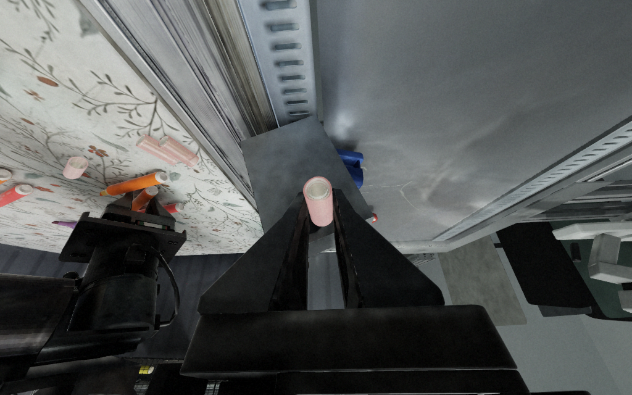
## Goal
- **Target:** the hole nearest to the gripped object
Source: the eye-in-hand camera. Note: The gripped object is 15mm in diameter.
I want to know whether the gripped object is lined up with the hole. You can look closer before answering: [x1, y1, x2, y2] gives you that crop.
[270, 160, 380, 270]
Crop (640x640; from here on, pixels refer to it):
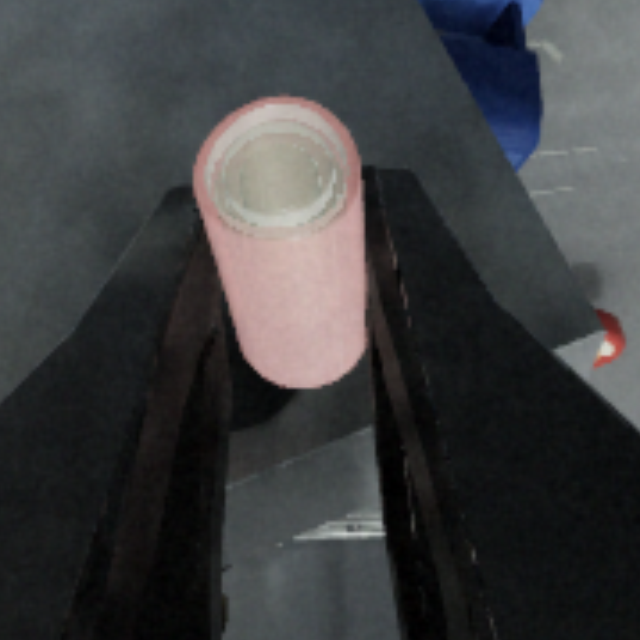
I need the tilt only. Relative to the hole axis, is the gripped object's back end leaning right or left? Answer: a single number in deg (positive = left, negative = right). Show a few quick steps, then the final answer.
Leading end at (303, 326)
30 mm back along its center line: (281, 195)
If it were straight, that would be at (277, 202)
The difference has a component of 6.0 px right
At about 11.0 px/mm, that's 6.0 / 11.0 = 0.5 mm
Its back end leans asin(0.5 / 30) = 1° that way, so its leading end points left
Answer: -1
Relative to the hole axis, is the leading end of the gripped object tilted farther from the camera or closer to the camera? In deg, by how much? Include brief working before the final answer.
Leading end at (303, 326)
30 mm back along its center line: (281, 195)
If it were straight, that would be at (277, 202)
The difference has a component of 6.5 px farther from the camera
At about 9.73 px/mm, that's 6.5 / 9.73 = 0.7 mm
Its back end leans asin(0.7 / 30) = 1° that way, so its leading end points closer to the camera
Answer: closer, 1 deg
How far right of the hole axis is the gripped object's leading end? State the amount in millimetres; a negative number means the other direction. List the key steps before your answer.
Leading end at (303, 326), hole at (229, 355)
Gap along the axis ≈ 6.0 mm
Pushed straight in, it lands at (307, 345)
Its miss has a component of 77.9 px right
Scale that way ≈ 8.45 px/mm
Offset = 77.9 / 8.45 = 9.2 mm
Answer: 9.2
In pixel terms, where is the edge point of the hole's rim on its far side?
(210, 287)
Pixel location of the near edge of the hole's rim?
(248, 428)
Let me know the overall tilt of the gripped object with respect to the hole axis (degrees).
2 deg
